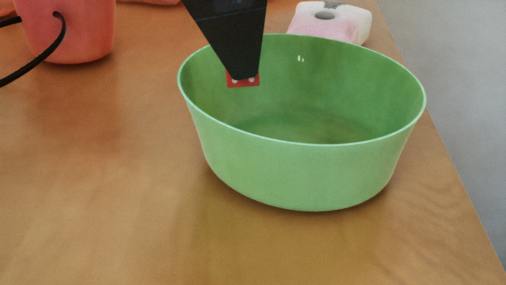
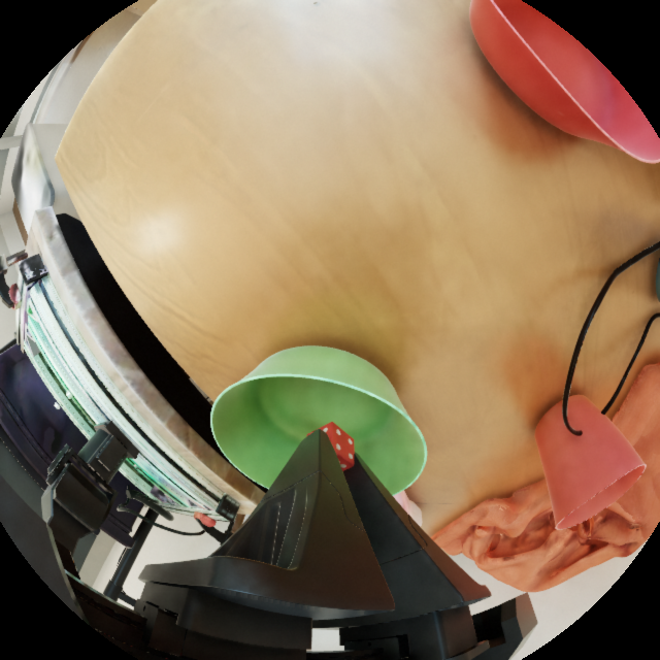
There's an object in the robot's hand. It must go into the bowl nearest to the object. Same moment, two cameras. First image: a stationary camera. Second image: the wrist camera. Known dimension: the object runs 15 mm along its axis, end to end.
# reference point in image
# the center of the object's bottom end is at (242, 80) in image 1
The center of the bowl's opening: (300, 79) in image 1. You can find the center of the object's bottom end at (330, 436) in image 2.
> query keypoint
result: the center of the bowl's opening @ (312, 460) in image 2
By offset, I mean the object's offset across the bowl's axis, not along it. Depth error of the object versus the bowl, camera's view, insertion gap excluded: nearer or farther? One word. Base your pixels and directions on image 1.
nearer
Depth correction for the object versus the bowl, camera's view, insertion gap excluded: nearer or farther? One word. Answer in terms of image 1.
farther
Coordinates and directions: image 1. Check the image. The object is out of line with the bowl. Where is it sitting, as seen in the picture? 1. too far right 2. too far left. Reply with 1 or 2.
2
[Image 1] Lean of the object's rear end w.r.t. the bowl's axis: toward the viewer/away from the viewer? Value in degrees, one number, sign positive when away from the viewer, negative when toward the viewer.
1
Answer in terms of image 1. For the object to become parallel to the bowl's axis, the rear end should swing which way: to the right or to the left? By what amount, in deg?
Right, 6°
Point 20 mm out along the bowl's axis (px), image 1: (305, 41)
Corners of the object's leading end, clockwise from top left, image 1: (226, 74), (257, 72), (260, 86), (227, 88)
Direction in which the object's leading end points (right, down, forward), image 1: [0.04, 0.86, 0.51]
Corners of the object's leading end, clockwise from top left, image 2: (306, 433), (332, 419), (354, 438), (328, 450)
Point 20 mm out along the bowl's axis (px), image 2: (304, 491)
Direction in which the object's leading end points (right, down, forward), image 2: [0.06, -0.44, 0.90]
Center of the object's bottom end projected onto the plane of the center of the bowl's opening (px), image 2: (333, 423)
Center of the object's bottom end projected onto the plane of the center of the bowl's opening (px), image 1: (241, 95)
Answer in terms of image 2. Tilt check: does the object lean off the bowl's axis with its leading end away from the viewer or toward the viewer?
Away
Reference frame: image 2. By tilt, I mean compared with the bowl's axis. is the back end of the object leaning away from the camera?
no
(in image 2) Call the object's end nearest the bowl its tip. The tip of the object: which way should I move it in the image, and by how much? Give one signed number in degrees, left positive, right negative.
-5°
